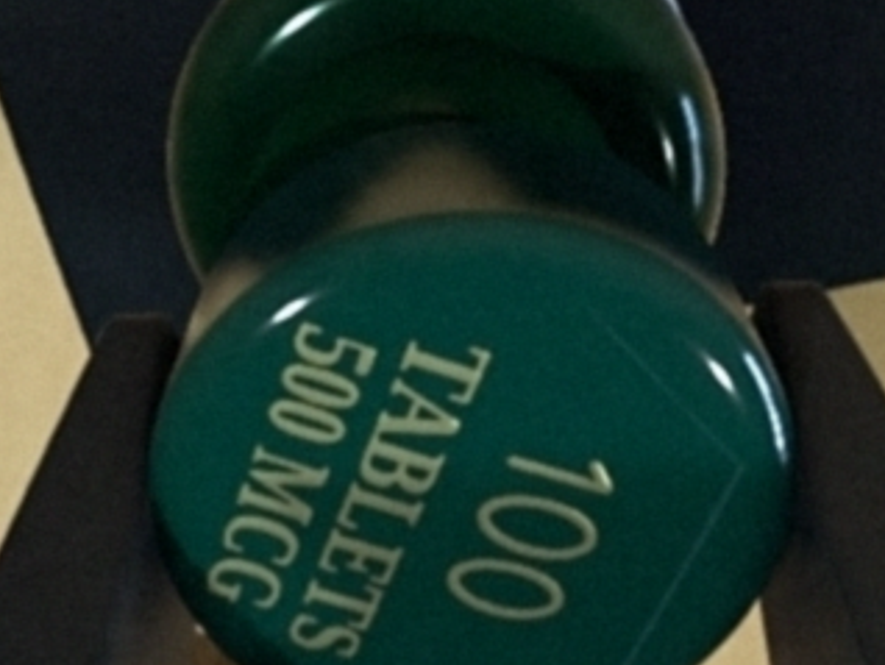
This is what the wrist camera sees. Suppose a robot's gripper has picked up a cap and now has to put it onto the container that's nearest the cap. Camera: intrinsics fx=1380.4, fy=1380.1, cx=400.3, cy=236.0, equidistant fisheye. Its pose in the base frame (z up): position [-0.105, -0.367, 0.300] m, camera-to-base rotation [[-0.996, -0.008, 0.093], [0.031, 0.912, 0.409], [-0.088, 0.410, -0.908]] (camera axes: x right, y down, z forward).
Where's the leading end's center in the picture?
(468, 381)
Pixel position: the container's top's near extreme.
(444, 110)
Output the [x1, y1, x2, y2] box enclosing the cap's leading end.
[190, 117, 743, 597]
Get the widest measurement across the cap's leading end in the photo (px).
554 px
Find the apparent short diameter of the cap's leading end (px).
478 px
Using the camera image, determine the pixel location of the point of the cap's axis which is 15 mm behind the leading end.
(473, 504)
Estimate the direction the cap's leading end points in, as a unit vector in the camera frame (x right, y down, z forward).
[0.02, -0.41, 0.91]
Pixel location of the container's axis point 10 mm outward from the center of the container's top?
(409, 382)
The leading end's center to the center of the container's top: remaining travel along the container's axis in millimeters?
4 mm
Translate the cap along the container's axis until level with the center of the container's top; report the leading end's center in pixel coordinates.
(470, 353)
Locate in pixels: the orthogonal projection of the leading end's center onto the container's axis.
(416, 340)
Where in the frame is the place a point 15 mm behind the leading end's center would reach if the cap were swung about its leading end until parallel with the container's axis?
(456, 504)
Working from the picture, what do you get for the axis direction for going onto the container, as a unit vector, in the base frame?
[0.00, 0.00, -1.00]
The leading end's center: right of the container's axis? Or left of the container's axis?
Right
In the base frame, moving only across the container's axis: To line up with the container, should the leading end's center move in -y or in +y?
-y
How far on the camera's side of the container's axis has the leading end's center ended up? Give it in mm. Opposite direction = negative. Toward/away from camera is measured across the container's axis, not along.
-3
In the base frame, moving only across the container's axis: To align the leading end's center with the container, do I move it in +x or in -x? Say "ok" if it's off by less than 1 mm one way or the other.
+x
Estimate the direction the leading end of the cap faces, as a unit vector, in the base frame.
[0.07, 0.00, -1.00]
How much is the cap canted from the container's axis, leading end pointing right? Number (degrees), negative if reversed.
-4
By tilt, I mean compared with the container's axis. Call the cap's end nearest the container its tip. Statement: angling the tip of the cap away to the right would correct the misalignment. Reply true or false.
true
